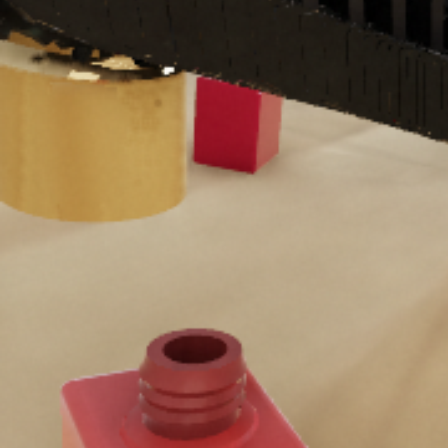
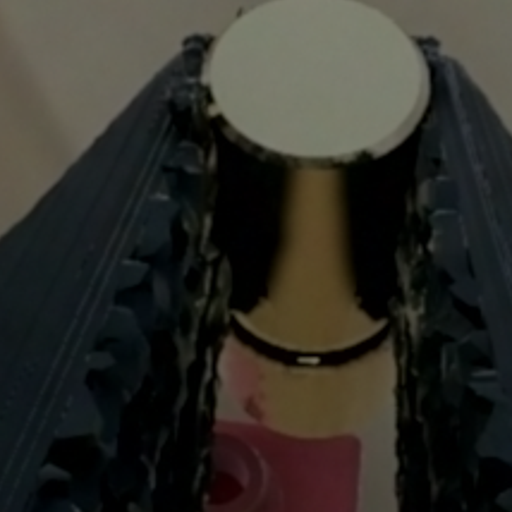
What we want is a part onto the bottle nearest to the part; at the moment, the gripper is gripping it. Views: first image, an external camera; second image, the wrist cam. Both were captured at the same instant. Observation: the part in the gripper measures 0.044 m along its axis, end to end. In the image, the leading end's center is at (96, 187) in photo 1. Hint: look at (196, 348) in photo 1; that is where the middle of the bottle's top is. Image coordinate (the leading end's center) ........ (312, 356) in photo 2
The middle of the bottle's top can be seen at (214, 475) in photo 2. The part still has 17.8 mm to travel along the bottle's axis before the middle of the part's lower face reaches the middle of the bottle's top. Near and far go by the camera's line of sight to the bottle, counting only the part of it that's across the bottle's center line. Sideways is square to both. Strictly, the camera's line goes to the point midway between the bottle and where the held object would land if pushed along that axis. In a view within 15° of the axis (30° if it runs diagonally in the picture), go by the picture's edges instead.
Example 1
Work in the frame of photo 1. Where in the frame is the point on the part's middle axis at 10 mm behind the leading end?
(90, 100)
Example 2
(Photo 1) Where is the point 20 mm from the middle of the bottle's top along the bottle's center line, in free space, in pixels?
(203, 194)
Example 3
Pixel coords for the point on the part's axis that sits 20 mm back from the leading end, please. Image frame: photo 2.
(313, 251)
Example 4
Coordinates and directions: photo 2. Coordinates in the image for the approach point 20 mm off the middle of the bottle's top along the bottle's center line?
(213, 415)
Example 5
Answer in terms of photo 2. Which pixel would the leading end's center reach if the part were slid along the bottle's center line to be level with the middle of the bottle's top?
(302, 416)
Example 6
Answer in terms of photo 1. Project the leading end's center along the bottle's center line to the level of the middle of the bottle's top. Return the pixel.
(97, 326)
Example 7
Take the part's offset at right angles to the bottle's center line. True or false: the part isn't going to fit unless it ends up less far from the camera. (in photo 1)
True
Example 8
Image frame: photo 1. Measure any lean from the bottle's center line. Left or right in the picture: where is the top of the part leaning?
Left
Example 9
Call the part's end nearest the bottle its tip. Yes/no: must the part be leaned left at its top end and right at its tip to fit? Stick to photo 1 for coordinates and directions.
no
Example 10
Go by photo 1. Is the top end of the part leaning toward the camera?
Yes
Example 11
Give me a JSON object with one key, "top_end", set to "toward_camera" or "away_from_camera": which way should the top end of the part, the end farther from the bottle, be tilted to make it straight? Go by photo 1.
{"top_end": "away_from_camera"}
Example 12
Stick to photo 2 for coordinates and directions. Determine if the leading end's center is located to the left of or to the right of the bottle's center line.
right
